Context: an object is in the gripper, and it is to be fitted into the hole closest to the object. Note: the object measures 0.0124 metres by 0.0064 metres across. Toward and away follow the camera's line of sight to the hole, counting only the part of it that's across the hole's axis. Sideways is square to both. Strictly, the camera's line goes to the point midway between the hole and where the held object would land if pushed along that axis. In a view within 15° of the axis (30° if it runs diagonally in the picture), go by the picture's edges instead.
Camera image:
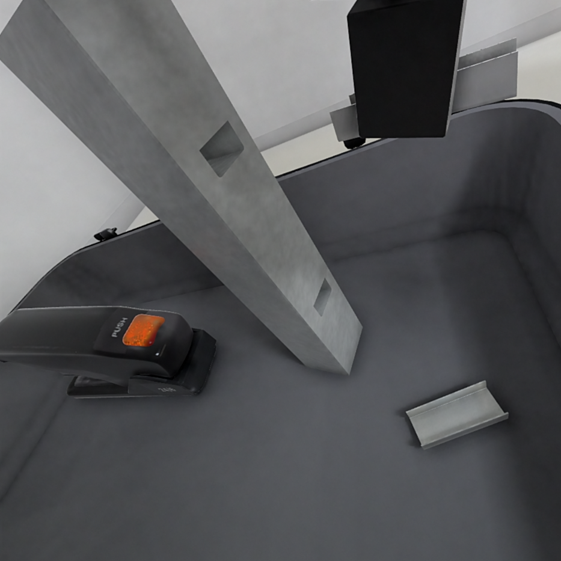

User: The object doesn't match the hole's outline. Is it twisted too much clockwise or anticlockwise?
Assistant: clockwise
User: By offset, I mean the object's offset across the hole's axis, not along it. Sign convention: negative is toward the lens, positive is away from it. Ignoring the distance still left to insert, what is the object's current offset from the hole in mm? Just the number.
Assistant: 7
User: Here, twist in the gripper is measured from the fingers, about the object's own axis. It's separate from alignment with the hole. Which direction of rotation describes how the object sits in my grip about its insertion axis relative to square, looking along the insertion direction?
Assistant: Clockwise
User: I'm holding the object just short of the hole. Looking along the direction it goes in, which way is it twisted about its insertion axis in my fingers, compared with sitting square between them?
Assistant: Clockwise
